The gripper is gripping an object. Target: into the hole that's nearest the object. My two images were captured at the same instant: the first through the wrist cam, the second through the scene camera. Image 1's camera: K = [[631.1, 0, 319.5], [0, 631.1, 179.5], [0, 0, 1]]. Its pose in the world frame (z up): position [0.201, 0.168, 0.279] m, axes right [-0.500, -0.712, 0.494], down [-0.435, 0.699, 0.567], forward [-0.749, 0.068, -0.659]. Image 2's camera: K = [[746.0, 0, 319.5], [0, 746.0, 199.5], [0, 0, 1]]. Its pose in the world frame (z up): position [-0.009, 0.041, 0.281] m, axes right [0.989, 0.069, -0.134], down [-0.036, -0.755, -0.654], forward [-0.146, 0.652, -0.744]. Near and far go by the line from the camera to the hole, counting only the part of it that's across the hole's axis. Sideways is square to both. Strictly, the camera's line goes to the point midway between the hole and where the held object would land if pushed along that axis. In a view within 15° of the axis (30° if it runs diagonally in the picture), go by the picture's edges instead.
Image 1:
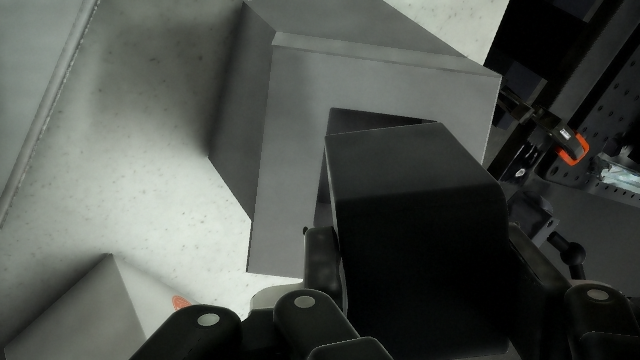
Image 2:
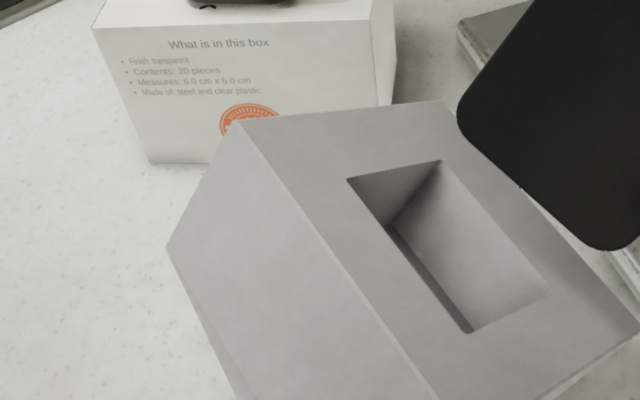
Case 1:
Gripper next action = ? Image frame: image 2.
Turn the object 14° clockwise, as seen from its rear end. Move the object 6.1 mm left. Then guide it straight in.

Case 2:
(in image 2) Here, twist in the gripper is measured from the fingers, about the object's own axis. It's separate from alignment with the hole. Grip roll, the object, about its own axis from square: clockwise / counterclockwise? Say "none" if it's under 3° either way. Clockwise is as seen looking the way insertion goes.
counterclockwise

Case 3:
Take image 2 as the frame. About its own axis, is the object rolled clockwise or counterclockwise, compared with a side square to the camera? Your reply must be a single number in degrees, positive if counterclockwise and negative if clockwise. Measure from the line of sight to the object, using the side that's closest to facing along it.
-2
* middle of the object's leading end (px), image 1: (386, 188)
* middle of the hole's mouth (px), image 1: (374, 175)
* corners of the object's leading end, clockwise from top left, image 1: (323, 138), (439, 125), (444, 236), (335, 248)
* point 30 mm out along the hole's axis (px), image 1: (383, 200)
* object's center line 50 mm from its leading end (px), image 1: (409, 247)
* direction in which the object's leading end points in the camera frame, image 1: [-0.03, -0.32, 0.95]
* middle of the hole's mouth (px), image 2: (452, 236)
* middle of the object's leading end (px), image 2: (550, 164)
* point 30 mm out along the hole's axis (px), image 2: (520, 160)
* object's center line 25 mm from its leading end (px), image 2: (622, 87)
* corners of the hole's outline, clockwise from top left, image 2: (344, 177), (441, 159), (555, 292), (465, 335)
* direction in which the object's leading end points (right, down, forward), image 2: [-0.45, 0.66, 0.60]
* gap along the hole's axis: 34.8 mm
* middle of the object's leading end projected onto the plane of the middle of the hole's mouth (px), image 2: (467, 253)
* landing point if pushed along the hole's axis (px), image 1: (375, 160)
